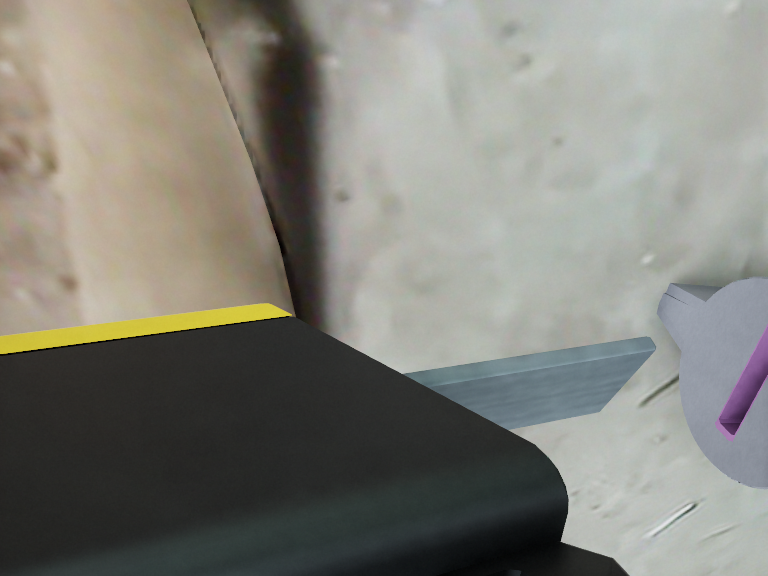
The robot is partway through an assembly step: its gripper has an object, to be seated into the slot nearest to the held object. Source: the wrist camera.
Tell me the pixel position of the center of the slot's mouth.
[751, 381]

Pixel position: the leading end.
[624, 375]

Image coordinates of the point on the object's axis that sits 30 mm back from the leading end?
[494, 398]

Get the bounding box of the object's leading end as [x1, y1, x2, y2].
[593, 334, 659, 413]

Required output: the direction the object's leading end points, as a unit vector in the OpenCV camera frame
[0.91, -0.10, 0.40]

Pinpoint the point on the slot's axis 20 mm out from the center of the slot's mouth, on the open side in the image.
[677, 379]

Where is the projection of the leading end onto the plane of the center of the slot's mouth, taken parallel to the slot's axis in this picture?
[760, 379]

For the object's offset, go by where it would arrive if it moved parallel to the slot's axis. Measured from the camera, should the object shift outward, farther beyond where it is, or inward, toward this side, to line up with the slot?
Outward

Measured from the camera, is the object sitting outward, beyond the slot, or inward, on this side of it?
Inward

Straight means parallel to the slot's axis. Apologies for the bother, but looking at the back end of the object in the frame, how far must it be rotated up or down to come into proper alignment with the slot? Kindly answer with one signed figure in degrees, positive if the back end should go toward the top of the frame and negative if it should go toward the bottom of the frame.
+9°

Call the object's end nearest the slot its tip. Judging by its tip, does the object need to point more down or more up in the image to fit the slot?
down

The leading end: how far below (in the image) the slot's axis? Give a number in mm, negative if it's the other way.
-1

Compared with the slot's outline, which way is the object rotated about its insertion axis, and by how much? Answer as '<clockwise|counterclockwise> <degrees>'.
clockwise 21

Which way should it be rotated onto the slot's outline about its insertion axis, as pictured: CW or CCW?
CCW

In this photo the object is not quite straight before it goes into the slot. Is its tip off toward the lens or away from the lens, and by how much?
Away from the lens, 2°

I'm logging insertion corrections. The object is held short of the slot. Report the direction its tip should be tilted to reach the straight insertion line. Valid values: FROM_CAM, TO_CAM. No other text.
TO_CAM
